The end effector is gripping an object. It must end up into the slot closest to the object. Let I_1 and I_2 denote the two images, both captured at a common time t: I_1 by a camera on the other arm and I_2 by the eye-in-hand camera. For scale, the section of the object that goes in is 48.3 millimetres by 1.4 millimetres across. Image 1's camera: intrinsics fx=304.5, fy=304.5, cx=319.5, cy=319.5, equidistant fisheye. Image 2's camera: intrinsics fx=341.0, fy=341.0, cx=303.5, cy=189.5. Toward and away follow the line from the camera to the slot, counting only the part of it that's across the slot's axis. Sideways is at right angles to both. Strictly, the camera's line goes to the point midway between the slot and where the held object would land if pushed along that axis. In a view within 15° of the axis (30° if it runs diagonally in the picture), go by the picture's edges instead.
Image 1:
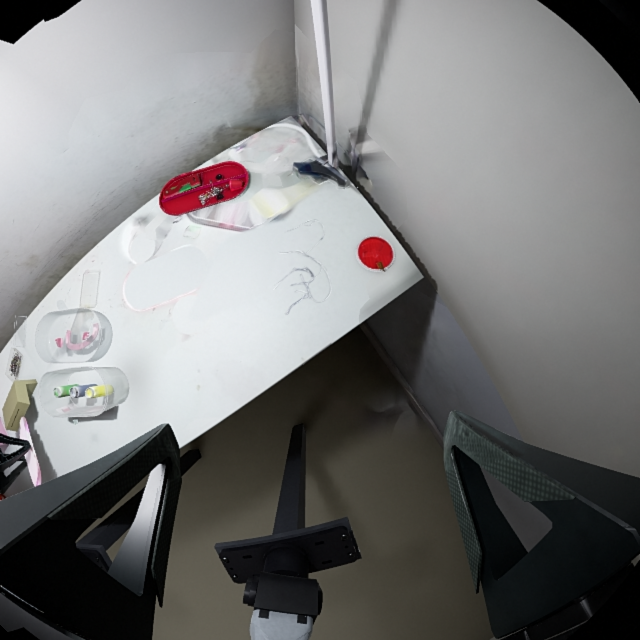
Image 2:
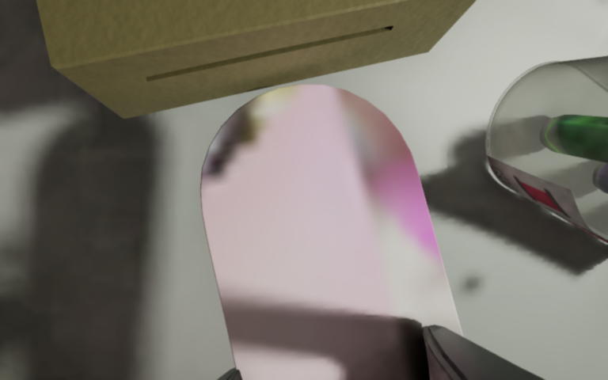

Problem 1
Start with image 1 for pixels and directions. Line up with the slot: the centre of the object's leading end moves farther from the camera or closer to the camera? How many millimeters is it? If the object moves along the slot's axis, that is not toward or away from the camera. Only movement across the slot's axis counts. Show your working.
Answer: Image 1: leading end at (20, 419), slot at (15, 418)
Image 2: leading end at (283, 87), slot at (273, 52)
Let g be the gap along the axis, d the offset away from image 1's camera, and s the offset to the right in image 1
s ≈ 10.5 mm
In image 1 it looks 4.5 mm out along the axis: 0.77 g + 0.64 d - 0.01 s = 4.5
In image 2 it looks 0.0 mm across the axis (right is positive): -0.94 d + 0.34 s = 0.0
Solving: g = 2.8 mm, d = 3.8 mm
=> closer, 3.8 mm
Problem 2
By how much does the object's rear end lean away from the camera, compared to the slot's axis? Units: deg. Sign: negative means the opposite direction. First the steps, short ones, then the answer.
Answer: If it were straight, the object would be seen about 51° from end-on
It's seen about 51° from end-on
Its rear end leans 51 - 51 = 0°
=> 0
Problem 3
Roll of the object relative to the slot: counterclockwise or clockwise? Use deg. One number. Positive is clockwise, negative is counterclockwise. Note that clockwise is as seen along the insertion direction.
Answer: -5
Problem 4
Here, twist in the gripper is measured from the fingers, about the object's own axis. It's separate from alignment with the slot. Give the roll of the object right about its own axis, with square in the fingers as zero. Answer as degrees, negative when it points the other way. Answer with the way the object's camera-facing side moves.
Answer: 9
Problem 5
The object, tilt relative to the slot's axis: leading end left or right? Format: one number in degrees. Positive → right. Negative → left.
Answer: 0
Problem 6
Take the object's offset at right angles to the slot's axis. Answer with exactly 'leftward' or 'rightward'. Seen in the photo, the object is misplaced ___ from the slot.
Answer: rightward
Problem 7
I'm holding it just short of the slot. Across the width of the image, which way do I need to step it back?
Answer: To the left.
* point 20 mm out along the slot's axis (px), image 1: (17, 427)
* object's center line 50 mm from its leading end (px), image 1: (26, 443)
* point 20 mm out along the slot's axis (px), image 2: (300, 152)
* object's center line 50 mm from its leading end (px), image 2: (339, 308)
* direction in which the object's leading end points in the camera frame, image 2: [-0.25, -0.97, 0.07]
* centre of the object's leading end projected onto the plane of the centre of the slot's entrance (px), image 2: (280, 75)
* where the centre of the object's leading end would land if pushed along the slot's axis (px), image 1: (20, 418)
